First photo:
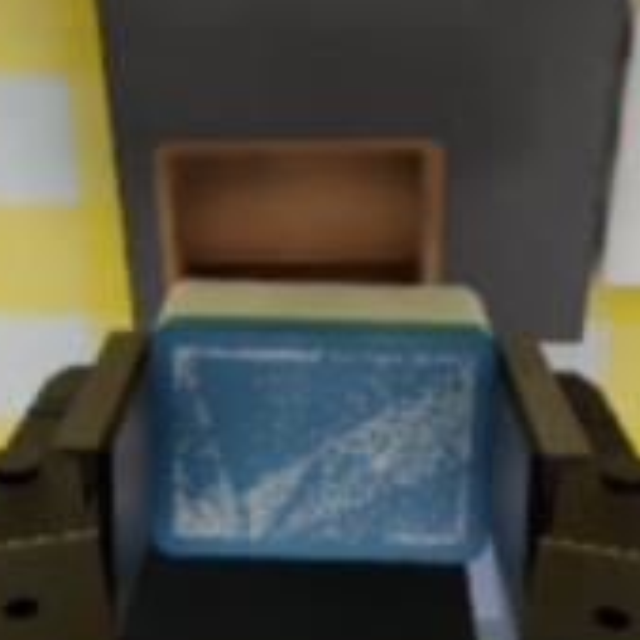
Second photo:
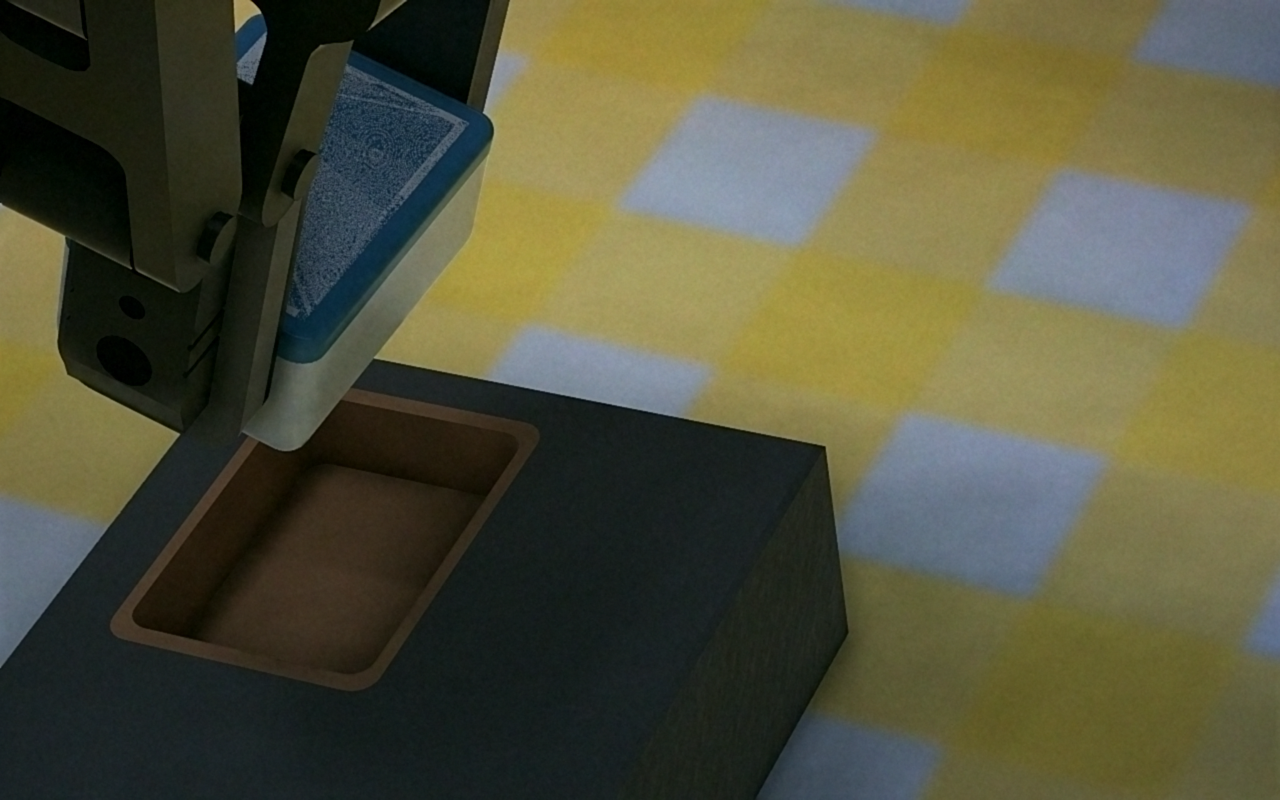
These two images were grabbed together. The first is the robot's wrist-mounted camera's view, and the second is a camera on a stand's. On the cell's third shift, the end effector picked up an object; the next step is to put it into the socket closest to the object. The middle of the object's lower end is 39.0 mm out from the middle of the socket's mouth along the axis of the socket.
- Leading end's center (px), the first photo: (322, 382)
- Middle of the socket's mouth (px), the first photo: (300, 229)
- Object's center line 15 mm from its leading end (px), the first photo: (321, 433)
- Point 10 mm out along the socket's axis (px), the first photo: (299, 265)
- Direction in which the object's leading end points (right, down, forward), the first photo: [0.02, -0.20, 0.98]
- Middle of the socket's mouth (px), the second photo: (328, 528)
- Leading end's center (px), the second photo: (266, 290)
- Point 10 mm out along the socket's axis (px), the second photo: (313, 464)
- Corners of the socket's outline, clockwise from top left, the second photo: (296, 390), (527, 436), (363, 678), (123, 623)
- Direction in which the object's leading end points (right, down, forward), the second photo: [-0.18, 0.67, 0.72]
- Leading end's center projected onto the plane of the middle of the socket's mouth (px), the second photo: (327, 551)
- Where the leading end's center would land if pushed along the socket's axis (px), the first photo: (321, 220)
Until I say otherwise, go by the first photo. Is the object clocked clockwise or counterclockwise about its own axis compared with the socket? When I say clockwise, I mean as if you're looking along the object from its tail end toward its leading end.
Clockwise
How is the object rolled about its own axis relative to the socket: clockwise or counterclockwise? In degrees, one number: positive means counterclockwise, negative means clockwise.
-2
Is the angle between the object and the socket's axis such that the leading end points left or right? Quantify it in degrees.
Right, 1°
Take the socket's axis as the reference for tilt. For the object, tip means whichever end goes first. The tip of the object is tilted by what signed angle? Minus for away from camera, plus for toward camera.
-19°
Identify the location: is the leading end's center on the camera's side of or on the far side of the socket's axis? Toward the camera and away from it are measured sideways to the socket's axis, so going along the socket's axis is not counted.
Camera's side
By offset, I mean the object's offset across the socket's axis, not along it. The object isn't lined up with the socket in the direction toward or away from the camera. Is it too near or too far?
Too near
